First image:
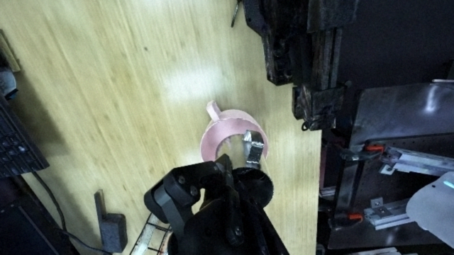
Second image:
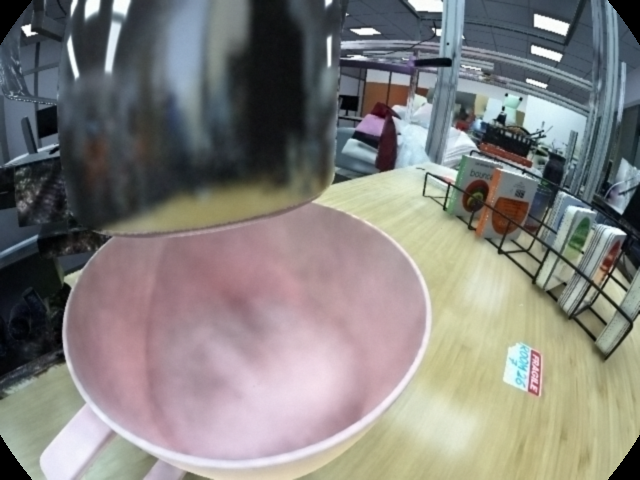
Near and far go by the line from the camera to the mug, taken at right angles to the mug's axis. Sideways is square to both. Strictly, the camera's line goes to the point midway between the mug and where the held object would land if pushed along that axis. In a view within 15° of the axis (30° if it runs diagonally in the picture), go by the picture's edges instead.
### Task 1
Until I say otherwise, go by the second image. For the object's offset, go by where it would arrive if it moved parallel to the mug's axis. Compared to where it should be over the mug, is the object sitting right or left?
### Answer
left
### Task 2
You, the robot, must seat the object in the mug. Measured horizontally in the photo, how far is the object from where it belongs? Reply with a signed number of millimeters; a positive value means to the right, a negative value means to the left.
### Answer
-9.2 mm
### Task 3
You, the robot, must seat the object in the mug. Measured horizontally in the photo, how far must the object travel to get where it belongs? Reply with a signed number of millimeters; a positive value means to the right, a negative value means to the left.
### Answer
+9.2 mm
